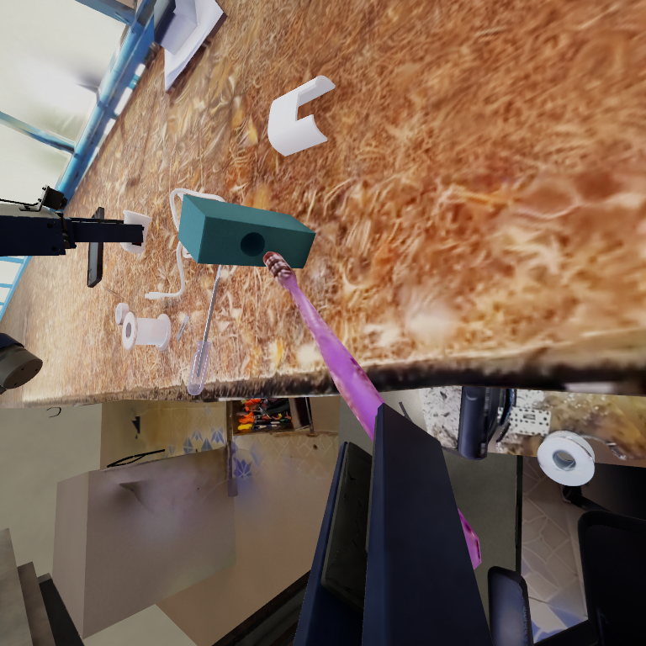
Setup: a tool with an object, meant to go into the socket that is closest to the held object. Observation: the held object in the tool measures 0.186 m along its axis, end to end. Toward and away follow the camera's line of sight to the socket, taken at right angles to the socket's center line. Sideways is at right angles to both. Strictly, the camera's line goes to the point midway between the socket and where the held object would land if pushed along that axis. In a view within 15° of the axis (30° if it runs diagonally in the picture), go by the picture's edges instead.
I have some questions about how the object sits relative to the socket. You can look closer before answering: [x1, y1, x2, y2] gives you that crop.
[200, 200, 310, 310]
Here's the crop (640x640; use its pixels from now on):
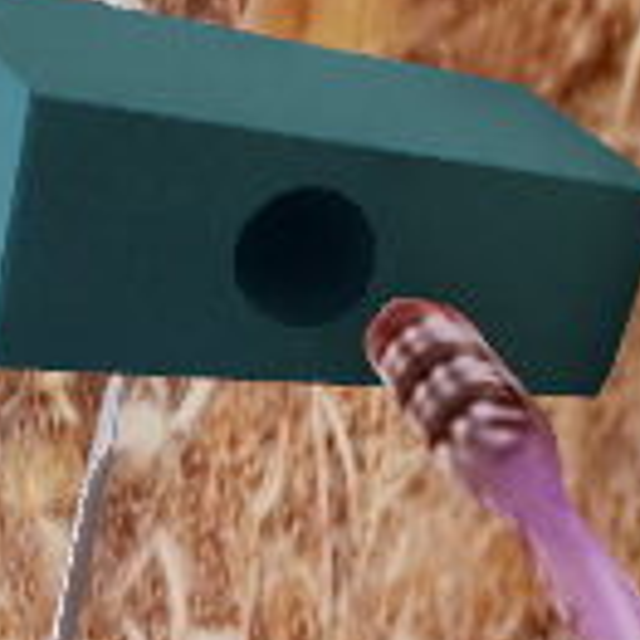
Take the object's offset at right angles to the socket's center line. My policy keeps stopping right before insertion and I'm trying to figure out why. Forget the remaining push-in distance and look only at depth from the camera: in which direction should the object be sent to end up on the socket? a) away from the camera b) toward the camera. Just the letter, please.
b
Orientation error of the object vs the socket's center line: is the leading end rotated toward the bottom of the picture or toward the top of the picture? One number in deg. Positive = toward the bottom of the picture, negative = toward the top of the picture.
-9
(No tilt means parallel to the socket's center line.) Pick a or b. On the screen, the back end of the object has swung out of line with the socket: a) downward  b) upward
a
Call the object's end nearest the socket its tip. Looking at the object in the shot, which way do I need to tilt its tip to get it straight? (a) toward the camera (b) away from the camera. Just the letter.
a
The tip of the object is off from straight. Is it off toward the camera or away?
away
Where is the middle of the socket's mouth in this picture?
(306, 260)
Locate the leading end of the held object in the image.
(407, 322)
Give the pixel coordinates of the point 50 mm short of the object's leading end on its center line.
(584, 589)
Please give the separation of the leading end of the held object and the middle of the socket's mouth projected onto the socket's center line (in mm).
16.5 mm
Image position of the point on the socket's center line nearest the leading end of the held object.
(373, 322)
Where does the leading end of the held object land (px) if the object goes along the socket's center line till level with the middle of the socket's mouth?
(340, 261)
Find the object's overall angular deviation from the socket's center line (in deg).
10 deg
